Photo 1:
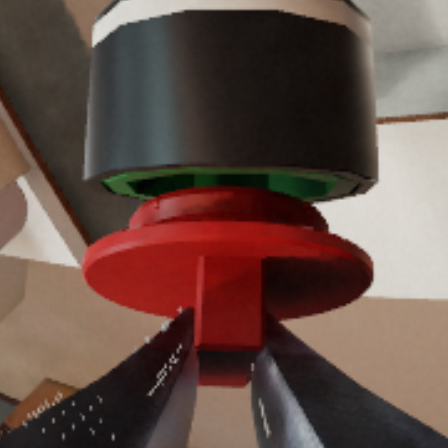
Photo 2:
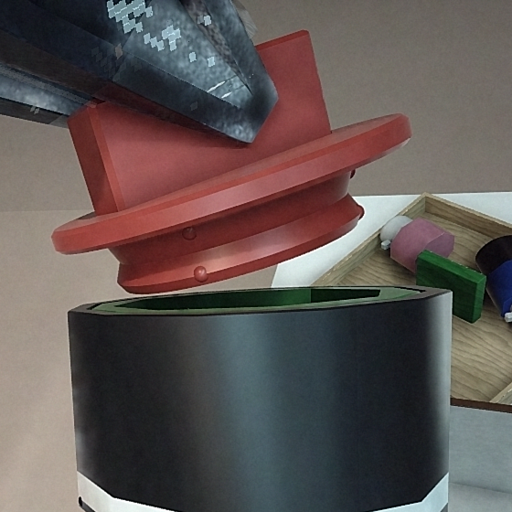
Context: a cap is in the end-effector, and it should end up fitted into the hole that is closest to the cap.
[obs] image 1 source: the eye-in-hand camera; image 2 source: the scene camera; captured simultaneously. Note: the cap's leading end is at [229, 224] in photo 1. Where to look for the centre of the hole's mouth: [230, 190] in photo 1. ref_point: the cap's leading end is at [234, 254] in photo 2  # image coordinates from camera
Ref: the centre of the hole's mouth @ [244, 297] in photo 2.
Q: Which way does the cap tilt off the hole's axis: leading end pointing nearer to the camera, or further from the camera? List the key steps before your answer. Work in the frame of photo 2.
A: If it were straight, the cap would be seen about 90° from end-on
It's seen about 81° from end-on
Its rear end leans 90 - 81 = 9° nearer to the camera, so its leading end points further from the camera
So: further
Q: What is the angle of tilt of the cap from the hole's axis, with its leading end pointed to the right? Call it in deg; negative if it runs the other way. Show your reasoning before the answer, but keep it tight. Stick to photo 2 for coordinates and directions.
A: Leading end at [234, 254]
20 mm back along its center line: [203, 139]
If it were straight, that would be at [231, 134]
The difference has a component of 27.7 px to the left
At about 6.25 px/mm, that's 27.7 / 6.25 = 4.4 mm
Its rear end leans asin(4.4 / 20) = 13° that way, so its leading end points to the right
So: +13
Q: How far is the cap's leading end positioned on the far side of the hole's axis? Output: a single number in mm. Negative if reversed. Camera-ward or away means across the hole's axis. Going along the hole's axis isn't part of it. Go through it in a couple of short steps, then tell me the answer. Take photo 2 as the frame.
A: Photo 2: leading end at [234, 254], hole at [244, 297]
Photo 1: leading end at [229, 224], hole at [230, 190]
Let g be the gap along the axis, d the offset away from photo 2's camera, and s the offset to the right in photo 2
s ≈ -1.5 mm
In photo 2 it looks 7.5 mm out along the axis: 1.0 g + 0.06 d = 7.5
In photo 1 it looks -0.2 mm across the axis (right is positive): 0.83 d - 0.56 s = -0.2
Solving: g = 7.6 mm, d = -1.3 mm
So: -1.3
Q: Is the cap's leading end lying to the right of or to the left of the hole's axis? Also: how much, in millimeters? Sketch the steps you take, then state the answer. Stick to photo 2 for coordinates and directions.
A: Leading end at [234, 254], hole at [244, 297]
Gap along the axis ≈ 7.6 mm
Pushed straight in, it lands at [235, 298]
Its miss has a component of 8.8 px to the left
Scale that way ≈ 6.0 px/mm
Offset = 8.8 / 6.0 = 1.5 mm
So: left, 1.5 mm
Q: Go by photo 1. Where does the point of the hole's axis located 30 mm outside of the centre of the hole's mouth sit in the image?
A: [228, 331]
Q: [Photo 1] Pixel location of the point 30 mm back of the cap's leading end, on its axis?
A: [224, 366]
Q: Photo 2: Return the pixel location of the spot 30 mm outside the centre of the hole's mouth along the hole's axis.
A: [240, 120]
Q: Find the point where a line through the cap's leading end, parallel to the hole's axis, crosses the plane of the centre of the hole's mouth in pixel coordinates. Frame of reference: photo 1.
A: [229, 189]
